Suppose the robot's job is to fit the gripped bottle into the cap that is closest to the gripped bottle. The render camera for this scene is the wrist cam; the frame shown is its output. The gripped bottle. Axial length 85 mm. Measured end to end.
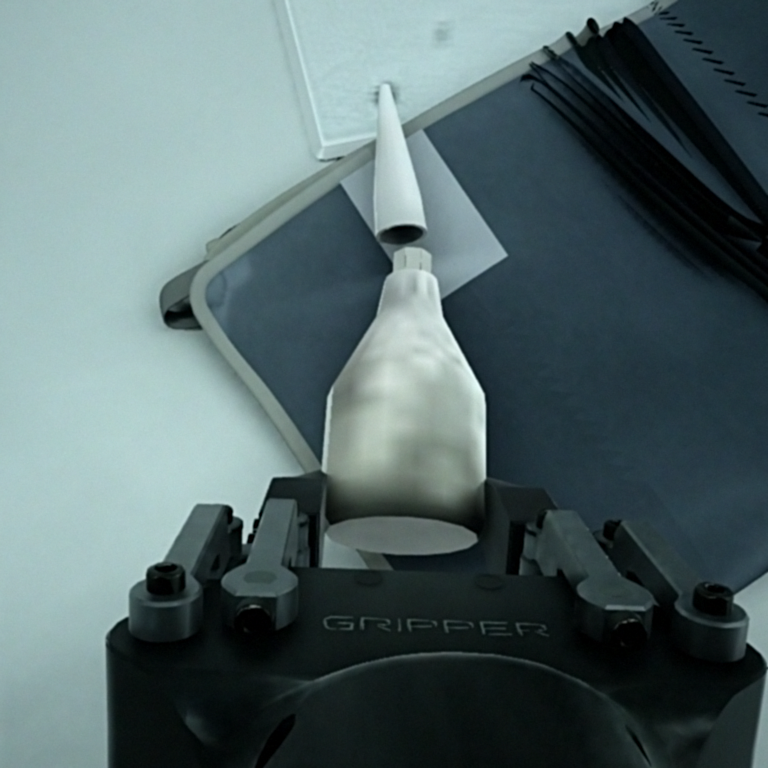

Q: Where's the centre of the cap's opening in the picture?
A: x=401, y=235
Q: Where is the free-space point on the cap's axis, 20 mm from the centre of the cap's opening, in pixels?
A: x=408, y=297
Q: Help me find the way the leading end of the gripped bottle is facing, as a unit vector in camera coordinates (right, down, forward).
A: [0.05, -0.91, 0.41]
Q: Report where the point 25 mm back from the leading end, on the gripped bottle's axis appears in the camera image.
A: x=409, y=331
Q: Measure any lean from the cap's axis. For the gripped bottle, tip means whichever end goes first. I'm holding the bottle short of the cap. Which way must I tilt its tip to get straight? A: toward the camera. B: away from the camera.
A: A
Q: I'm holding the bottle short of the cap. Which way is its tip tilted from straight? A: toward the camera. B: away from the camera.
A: B
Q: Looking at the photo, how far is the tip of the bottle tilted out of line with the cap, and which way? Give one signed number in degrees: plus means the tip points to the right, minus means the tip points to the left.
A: 8°
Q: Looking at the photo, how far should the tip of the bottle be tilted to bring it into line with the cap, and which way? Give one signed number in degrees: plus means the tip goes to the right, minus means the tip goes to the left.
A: -8°
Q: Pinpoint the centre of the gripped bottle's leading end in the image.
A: x=412, y=257
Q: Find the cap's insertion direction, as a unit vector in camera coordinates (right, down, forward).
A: [-0.10, -0.96, 0.25]
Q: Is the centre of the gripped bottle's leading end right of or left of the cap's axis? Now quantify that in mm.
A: 2 mm right
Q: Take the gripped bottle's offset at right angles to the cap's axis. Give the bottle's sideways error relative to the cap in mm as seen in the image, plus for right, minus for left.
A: +2 mm
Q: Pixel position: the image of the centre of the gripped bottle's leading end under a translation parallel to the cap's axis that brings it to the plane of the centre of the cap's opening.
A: x=409, y=235
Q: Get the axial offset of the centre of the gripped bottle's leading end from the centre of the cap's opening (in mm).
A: 7
